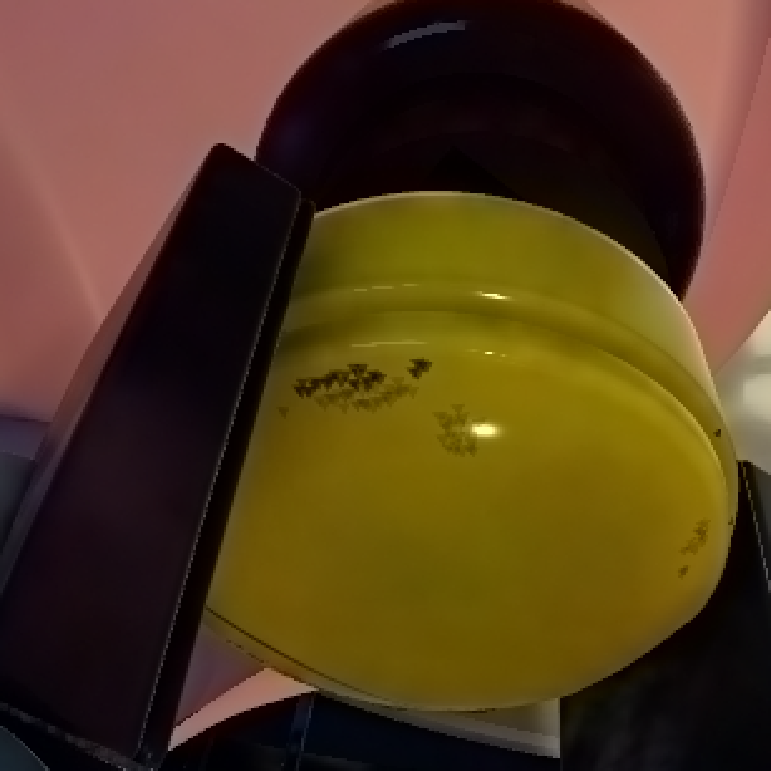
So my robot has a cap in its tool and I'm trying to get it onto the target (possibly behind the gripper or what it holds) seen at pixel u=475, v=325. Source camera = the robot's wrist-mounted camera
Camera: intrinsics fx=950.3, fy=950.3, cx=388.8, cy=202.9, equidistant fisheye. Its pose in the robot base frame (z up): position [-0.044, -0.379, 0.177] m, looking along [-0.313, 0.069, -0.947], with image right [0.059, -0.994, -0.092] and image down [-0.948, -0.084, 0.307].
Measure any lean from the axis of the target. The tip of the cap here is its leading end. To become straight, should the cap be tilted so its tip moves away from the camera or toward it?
It should be tilted so its tip moves away from the camera.
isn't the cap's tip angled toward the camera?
yes
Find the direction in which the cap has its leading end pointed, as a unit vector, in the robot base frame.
[0.22, 0.00, -0.98]
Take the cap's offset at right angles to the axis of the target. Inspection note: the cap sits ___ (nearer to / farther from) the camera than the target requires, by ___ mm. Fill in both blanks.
Farther from, 5 mm
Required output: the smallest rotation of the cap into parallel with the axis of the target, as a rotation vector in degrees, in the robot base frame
[0, 13, 0]
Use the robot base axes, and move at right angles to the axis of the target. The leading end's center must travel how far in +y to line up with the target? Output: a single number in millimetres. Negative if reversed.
-2
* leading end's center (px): [444, 420]
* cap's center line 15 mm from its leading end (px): [431, 578]
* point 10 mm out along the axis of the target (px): [474, 386]
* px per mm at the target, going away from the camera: 11.4
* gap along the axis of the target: 6 mm
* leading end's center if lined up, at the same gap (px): [475, 361]
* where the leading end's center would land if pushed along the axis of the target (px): [447, 382]
